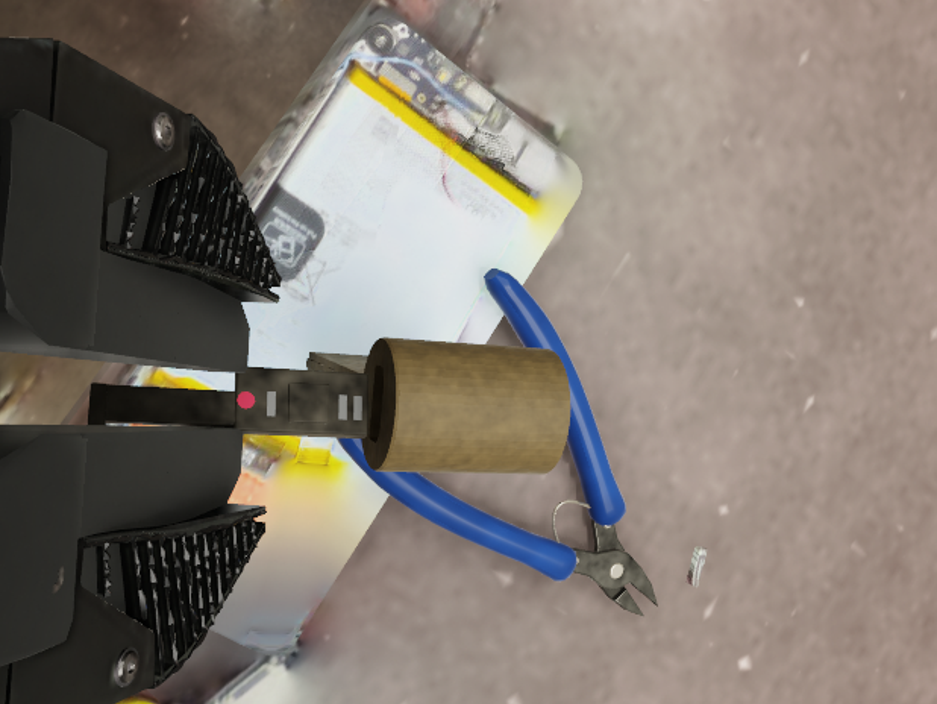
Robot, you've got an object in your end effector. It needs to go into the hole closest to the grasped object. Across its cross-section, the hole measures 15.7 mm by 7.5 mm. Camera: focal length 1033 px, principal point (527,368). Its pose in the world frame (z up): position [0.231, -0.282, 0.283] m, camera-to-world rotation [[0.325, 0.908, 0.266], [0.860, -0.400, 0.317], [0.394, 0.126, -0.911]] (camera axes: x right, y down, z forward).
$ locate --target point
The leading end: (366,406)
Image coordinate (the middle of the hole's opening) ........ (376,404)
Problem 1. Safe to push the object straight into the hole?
Not yet. Tilt the object's tail end 4° toward the camera, pivoting on its leading end. Roll it 23° clockwise, as seen from its tail end. Then guide it straight in.

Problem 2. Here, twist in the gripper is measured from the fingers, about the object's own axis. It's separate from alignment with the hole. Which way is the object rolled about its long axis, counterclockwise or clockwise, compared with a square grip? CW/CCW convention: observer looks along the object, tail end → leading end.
Counterclockwise

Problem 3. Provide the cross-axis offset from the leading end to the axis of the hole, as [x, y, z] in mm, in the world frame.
[-0.5, 0.2, -0.1]

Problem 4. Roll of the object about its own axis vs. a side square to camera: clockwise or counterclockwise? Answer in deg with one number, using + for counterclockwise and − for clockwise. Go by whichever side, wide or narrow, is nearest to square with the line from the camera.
+14

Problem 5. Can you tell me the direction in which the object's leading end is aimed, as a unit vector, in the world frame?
[0.45, 0.89, 0.07]

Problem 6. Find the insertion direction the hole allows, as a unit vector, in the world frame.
[0.46, 0.89, 0.00]
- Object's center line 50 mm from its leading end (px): (101,393)
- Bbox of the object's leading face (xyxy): [364, 374, 368, 438]
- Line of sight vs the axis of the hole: 74°
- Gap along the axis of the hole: 2 mm
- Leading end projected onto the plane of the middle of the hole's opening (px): (376,406)
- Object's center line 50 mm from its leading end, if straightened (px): (101,394)
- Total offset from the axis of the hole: 1 mm
